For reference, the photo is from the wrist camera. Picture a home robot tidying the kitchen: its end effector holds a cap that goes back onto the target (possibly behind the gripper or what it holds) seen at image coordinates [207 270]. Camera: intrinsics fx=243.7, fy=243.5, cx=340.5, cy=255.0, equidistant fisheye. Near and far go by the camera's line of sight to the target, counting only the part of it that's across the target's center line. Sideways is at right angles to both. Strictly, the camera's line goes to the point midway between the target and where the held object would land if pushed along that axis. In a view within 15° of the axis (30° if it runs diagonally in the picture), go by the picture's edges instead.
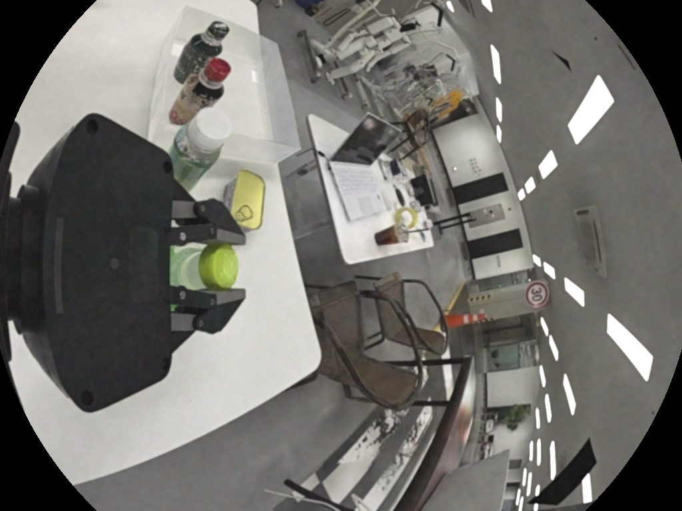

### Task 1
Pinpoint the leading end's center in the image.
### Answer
[213, 266]
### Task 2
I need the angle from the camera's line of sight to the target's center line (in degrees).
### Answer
24°
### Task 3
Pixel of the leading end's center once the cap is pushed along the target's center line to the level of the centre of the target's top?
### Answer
[207, 269]
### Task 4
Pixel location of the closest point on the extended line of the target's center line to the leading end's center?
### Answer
[213, 267]
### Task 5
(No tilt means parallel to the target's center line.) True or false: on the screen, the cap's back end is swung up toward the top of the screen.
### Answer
False
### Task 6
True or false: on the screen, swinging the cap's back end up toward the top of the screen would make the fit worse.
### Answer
False
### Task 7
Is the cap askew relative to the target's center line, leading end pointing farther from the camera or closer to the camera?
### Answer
Closer
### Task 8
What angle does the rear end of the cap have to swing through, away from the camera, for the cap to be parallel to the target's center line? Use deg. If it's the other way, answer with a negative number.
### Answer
-23
